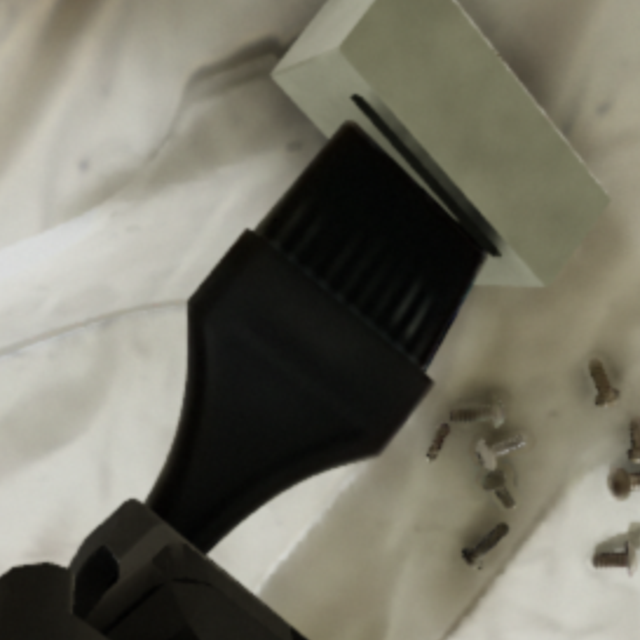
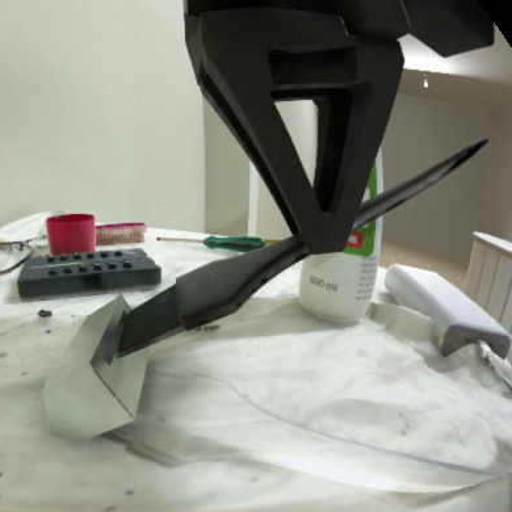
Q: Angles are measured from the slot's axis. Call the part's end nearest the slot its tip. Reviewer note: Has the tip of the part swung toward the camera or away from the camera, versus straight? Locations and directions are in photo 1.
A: The tip has swung 6° toward the camera.

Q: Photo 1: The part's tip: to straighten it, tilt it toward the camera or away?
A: Away, by 6°.

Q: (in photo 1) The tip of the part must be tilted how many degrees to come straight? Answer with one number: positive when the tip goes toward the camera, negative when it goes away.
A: -6°
